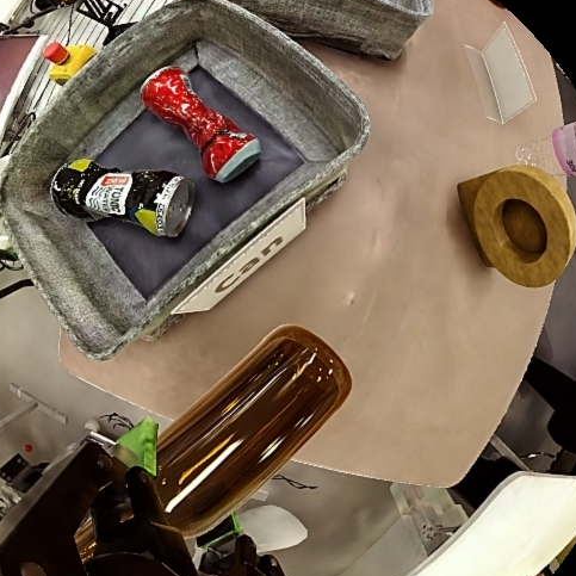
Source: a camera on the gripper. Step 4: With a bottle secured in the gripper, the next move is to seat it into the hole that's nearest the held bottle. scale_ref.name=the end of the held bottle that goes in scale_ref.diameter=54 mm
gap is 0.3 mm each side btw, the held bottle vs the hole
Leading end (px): (318, 356)
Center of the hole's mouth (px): (519, 231)
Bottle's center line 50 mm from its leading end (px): (250, 425)
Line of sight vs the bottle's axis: 69.8°
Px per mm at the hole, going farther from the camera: 0.9
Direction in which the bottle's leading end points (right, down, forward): [0.73, -0.64, 0.22]
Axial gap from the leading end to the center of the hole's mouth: 200 mm
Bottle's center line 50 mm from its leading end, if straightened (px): (234, 402)
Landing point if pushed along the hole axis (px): (505, 226)
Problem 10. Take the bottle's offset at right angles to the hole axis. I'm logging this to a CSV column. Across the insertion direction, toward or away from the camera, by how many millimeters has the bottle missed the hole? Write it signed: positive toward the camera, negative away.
-10
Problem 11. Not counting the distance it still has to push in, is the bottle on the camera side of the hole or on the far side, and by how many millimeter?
On the far side, 10 mm.
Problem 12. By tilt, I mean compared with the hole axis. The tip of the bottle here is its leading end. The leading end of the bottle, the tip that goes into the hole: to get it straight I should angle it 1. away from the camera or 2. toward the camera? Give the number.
2
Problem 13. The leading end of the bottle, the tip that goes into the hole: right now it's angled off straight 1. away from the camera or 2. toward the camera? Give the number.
1
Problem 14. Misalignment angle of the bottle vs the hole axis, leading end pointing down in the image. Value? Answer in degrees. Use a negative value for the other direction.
-16.2
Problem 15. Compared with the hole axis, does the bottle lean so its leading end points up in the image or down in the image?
Up
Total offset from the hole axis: 15 mm
